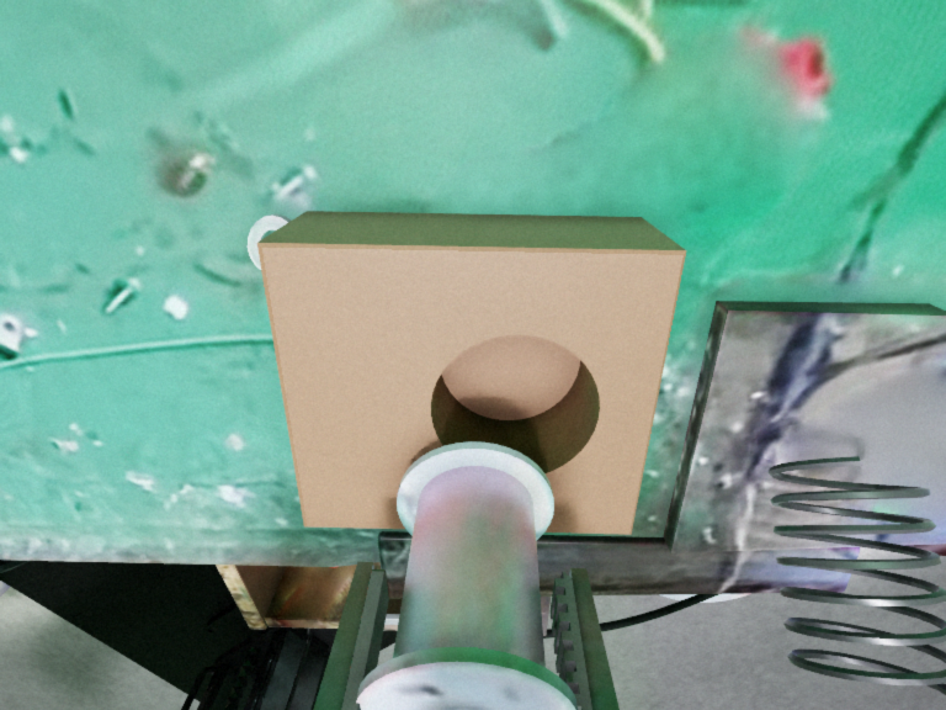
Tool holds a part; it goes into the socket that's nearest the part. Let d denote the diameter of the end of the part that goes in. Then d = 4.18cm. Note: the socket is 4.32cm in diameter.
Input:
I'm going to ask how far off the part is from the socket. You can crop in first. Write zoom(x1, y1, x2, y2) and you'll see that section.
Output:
zoom(230, 200, 740, 710)
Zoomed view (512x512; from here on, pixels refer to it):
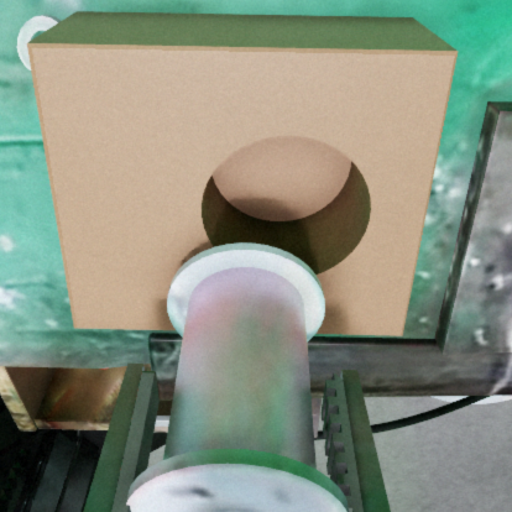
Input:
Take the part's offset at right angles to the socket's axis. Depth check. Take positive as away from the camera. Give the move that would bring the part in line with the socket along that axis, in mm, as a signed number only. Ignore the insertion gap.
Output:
-25.1
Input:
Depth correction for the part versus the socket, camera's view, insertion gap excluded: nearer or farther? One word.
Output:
nearer
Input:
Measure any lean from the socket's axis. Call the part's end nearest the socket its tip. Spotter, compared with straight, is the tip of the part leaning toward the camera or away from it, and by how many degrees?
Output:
Toward the camera, 5°
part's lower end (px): (246, 302)
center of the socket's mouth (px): (285, 213)
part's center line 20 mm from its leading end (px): (244, 366)
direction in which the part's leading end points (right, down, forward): [0.03, -0.52, 0.86]
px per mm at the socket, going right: 3.9
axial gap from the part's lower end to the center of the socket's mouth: 4.7 mm
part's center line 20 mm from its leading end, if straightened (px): (244, 361)
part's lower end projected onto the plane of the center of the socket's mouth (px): (246, 291)
